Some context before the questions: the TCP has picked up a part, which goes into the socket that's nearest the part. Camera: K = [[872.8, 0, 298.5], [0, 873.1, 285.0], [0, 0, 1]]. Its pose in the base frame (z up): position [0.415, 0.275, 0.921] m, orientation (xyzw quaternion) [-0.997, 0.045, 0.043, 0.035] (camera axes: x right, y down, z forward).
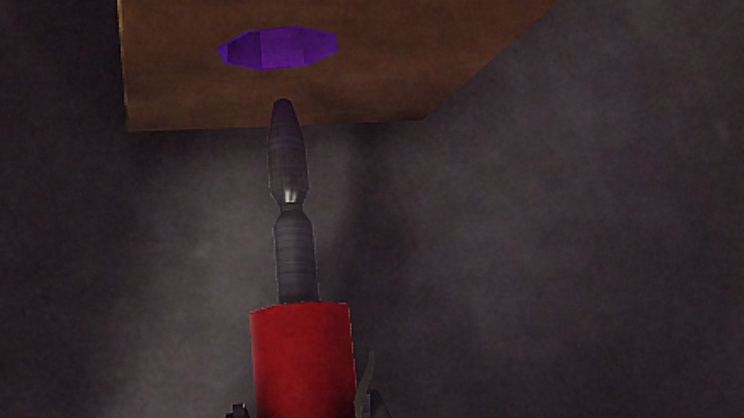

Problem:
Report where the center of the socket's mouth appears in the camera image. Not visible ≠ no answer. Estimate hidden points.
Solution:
(278, 49)

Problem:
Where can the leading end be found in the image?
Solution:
(282, 101)

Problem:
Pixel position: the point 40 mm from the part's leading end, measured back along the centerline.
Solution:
(304, 364)

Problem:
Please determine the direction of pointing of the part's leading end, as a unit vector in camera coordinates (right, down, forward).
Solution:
[-0.08, -0.98, 0.20]

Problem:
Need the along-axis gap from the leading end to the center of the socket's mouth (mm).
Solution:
5 mm

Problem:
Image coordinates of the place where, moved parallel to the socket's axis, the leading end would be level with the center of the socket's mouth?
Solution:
(279, 67)

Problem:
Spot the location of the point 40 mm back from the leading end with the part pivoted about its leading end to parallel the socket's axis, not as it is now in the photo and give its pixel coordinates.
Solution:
(305, 365)

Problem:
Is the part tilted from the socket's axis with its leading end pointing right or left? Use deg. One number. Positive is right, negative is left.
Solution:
0.2

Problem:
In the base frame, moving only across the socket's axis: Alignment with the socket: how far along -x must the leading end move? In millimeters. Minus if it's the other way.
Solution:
-1

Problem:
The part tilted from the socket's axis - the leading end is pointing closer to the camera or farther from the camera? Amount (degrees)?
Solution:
Farther, 7.0 degrees

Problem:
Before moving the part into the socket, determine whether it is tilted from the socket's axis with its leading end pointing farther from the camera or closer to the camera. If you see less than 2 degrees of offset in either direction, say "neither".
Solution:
Farther

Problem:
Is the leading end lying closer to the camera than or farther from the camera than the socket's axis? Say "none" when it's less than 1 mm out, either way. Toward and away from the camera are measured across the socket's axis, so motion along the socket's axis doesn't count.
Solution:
Farther

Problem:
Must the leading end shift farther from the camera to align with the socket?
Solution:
No

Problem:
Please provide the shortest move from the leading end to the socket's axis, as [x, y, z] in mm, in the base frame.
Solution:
[0.7, 0.0, 7.9]

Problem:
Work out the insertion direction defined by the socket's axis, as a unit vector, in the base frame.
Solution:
[0.00, 1.00, 0.00]

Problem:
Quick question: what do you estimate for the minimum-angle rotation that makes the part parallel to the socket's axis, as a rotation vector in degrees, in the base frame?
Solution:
[7, 0, 0]
